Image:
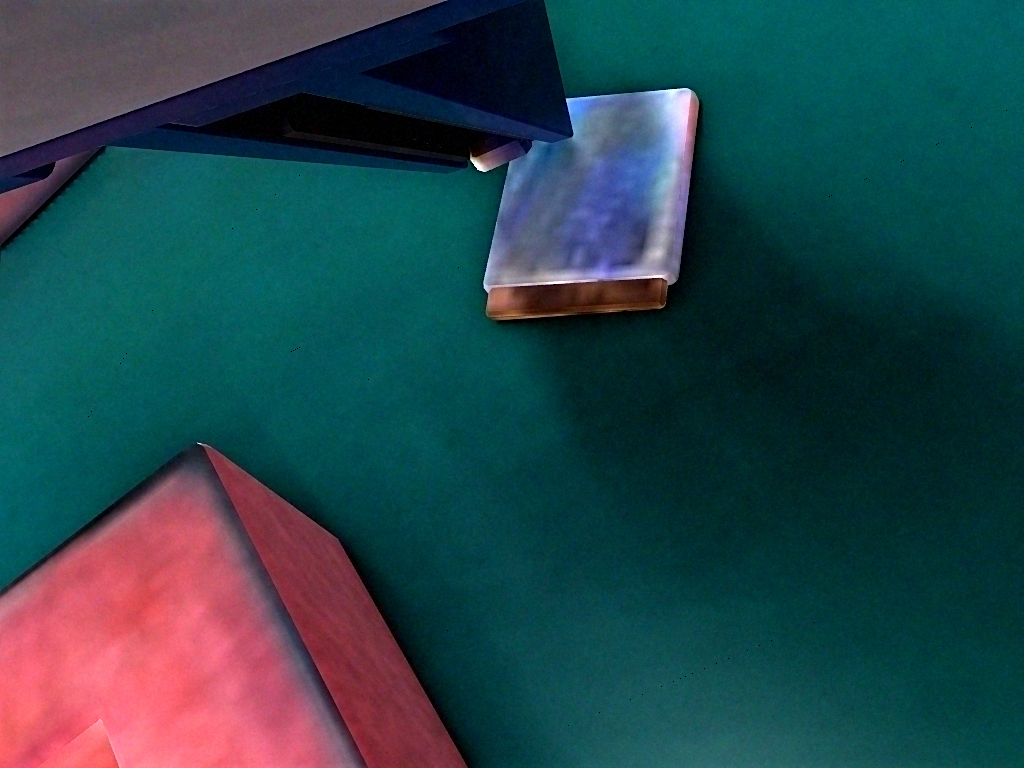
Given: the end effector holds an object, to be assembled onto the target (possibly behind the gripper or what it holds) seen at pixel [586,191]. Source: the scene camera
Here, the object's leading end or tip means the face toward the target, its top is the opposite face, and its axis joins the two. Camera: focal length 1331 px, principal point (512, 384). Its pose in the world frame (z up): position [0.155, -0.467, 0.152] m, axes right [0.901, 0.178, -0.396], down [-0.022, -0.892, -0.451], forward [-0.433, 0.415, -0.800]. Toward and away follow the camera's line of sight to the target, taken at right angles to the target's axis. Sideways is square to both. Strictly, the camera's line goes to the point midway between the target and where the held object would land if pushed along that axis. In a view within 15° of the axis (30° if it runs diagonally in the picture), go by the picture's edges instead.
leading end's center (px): (500, 128)
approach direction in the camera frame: [0.40, 0.45, 0.80]
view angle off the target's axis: 42 deg
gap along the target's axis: 13.2 mm
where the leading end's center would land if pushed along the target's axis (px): (535, 181)
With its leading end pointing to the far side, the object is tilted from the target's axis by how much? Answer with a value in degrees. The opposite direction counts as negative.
-3
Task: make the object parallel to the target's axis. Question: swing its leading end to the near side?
no
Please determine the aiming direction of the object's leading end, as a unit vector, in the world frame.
[0.05, -0.02, -1.00]
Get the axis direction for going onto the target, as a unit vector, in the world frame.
[0.00, 0.00, -1.00]
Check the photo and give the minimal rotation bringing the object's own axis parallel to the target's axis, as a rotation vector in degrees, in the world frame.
[1, 3, 0]
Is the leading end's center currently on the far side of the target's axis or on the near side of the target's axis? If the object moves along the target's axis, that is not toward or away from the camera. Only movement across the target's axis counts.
far side
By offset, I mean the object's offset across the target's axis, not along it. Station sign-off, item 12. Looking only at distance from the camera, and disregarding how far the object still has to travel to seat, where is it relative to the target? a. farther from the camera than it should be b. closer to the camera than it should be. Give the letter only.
a
